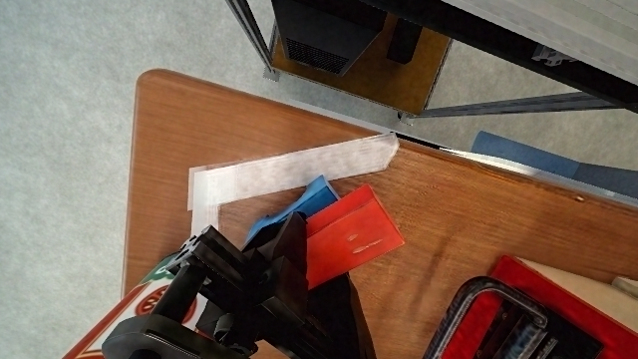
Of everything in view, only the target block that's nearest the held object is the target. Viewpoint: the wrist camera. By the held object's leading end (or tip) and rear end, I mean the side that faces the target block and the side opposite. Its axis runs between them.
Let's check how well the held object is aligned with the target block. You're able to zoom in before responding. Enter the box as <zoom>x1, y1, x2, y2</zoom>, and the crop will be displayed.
<zoom>130, 69, 420, 359</zoom>
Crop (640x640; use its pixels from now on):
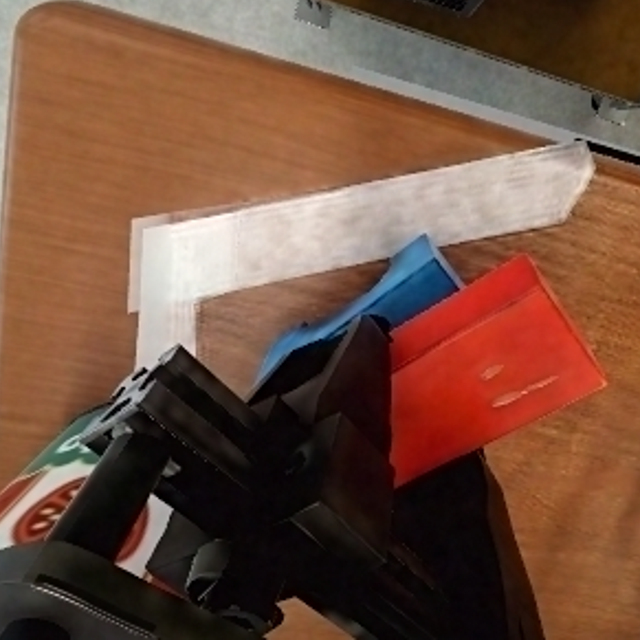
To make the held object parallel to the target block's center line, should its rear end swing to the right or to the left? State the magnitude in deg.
4.6° right
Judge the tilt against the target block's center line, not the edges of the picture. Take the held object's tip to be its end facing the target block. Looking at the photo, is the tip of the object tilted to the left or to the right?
To the right.
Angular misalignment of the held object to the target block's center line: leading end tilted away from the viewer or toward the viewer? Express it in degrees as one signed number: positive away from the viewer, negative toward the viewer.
-10.4
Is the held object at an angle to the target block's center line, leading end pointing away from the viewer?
no
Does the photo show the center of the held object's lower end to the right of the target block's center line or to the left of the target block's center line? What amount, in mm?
4.5 mm right
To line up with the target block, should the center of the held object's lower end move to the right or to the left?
left
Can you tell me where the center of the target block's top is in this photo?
(375, 366)
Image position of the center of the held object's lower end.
(393, 388)
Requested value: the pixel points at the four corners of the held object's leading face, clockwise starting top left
(219, 431), (525, 249), (587, 341), (295, 493)
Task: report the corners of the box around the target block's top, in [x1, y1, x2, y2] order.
[247, 255, 500, 466]
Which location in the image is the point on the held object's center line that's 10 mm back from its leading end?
(391, 420)
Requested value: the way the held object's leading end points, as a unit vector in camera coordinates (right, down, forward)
[0.00, -0.42, 0.91]
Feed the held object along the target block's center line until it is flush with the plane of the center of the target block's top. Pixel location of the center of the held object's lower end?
(392, 368)
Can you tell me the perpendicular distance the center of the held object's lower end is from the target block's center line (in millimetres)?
4.5
